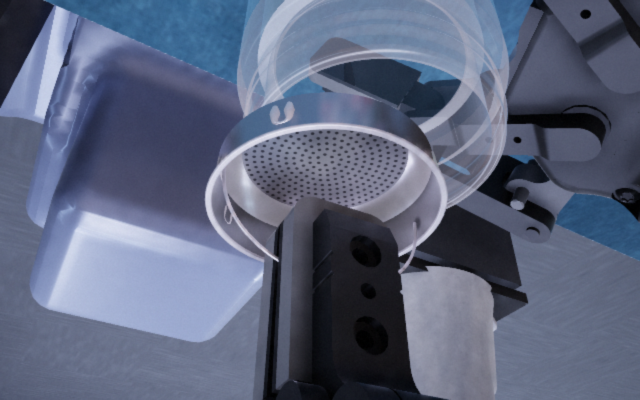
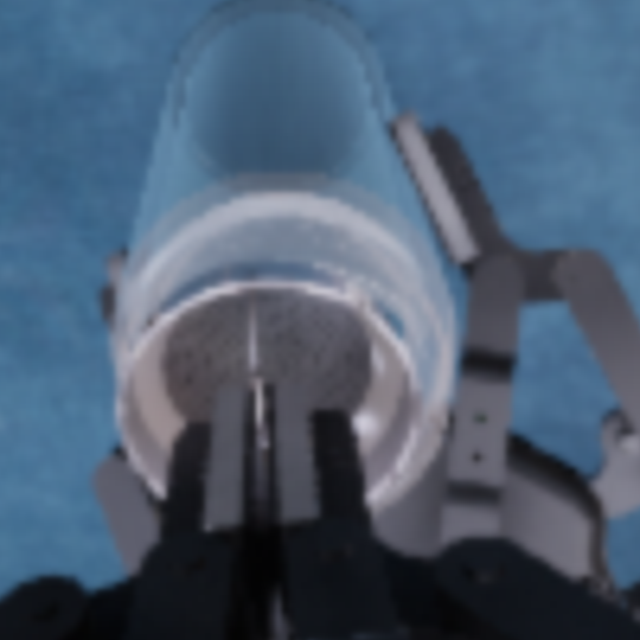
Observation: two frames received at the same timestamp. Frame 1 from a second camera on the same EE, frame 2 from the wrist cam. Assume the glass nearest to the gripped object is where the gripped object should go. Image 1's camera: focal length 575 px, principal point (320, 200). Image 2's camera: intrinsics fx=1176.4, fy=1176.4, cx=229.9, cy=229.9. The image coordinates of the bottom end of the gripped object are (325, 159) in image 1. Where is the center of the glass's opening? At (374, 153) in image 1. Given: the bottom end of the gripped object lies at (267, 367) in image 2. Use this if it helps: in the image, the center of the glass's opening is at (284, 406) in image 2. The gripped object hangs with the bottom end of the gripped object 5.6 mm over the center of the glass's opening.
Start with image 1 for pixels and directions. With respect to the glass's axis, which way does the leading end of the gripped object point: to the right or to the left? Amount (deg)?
2° left
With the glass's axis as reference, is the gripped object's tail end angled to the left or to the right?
Right
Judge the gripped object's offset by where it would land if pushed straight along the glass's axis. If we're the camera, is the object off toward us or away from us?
toward us
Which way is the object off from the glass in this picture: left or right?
left
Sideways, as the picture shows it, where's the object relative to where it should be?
Too far left
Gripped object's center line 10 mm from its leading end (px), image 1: (325, 193)
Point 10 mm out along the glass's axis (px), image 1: (375, 186)
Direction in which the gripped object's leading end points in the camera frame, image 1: [-0.01, -0.79, 0.62]
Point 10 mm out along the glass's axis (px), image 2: (285, 437)
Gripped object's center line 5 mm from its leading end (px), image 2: (268, 382)
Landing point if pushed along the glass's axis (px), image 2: (267, 351)
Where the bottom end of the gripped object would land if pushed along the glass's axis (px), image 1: (325, 141)
